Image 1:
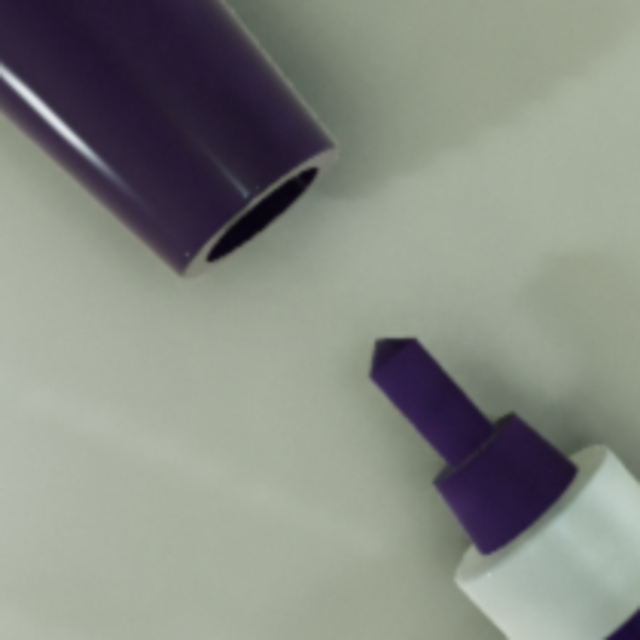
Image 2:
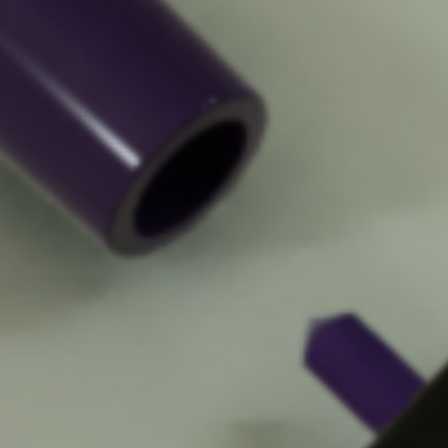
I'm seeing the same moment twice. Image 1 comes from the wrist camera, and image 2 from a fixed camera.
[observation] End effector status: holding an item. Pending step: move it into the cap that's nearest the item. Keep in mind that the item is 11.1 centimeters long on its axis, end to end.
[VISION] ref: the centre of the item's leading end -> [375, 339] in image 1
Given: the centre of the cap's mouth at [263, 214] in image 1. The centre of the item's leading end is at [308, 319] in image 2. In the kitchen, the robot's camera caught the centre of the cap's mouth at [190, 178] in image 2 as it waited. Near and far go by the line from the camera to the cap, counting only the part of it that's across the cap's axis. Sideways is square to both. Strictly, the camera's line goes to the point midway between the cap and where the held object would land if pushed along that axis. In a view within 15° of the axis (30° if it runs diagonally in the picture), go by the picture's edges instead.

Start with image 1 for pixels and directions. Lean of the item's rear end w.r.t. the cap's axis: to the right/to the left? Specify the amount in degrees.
Left, 1°

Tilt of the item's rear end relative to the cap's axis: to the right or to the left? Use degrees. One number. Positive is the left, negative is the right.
+1

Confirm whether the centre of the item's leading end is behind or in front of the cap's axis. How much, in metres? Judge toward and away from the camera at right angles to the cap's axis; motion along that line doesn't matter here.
Behind, 0.0017 m

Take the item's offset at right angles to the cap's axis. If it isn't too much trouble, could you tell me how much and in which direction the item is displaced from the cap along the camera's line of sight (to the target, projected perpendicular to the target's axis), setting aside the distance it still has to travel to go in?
1.7 mm away from the camera

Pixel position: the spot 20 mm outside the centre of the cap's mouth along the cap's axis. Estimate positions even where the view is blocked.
[438, 403]

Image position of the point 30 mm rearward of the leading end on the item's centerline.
[612, 602]

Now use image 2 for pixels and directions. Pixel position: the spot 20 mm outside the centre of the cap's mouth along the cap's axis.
[404, 377]

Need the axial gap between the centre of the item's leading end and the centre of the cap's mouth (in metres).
0.0128 m

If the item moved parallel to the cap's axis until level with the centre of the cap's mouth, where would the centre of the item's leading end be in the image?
[177, 196]

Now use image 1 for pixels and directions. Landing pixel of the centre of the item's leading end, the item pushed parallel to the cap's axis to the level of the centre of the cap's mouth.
[263, 218]
